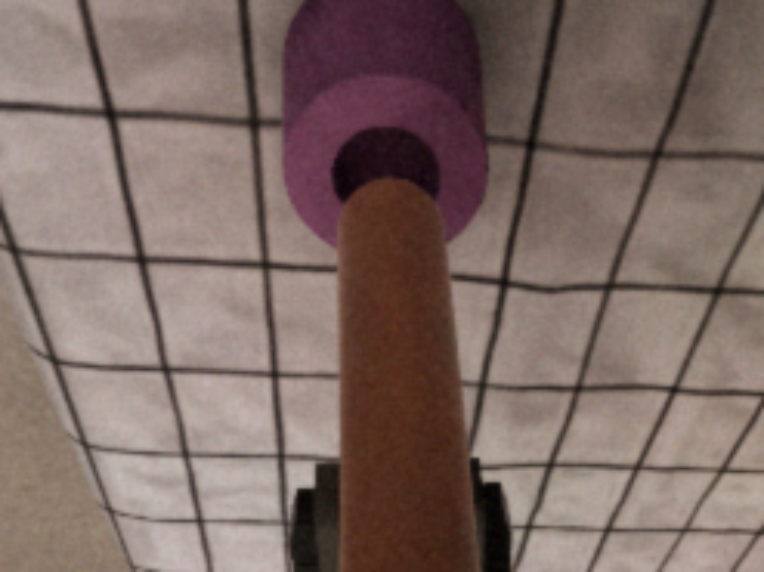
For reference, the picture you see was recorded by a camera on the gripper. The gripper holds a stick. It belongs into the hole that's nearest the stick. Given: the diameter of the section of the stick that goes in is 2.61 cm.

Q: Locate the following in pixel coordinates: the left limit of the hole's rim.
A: (331, 179)
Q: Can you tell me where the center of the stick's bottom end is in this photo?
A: (391, 233)
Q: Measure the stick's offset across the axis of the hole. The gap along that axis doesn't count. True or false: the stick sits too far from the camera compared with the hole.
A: False
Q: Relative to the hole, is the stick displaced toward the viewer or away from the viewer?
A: Toward the viewer
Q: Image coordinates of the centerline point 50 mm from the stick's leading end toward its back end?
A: (397, 365)
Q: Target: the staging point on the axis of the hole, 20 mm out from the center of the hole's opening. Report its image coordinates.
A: (388, 243)
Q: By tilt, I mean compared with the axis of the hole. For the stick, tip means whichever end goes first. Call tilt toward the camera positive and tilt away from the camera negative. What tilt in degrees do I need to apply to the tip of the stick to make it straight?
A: +15°
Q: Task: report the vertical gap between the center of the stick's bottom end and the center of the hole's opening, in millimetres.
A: 26 mm
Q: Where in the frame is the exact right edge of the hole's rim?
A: (441, 178)
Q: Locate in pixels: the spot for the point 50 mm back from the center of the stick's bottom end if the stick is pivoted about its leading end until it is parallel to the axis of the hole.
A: (398, 412)
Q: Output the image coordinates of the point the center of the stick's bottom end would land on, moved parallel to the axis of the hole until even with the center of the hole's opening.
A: (388, 146)
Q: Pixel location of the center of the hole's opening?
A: (386, 178)
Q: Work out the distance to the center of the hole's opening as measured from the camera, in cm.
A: 30.5 cm
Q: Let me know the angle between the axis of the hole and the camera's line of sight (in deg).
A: 41°
